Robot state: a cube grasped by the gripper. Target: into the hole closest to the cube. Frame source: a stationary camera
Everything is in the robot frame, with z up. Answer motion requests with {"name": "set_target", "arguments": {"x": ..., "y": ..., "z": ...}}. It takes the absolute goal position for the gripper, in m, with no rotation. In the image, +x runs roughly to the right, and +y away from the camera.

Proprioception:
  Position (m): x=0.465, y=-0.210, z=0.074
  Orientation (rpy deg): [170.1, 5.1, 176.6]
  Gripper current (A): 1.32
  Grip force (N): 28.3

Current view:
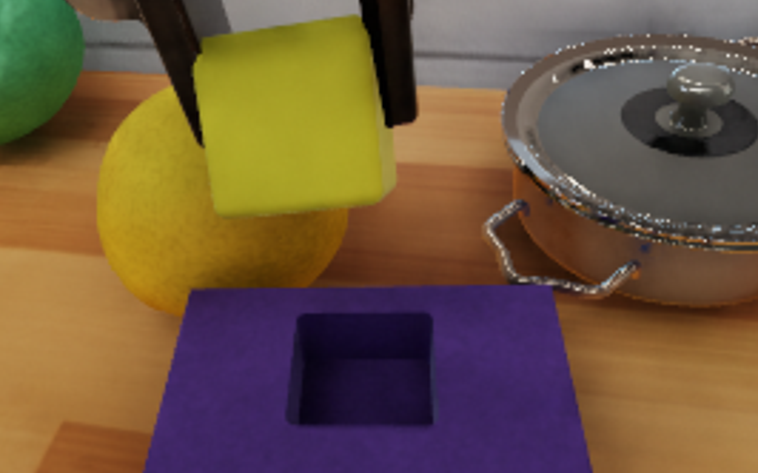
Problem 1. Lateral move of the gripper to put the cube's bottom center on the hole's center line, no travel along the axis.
{"name": "set_target", "arguments": {"x": 0.472, "y": -0.221, "z": 0.074}}
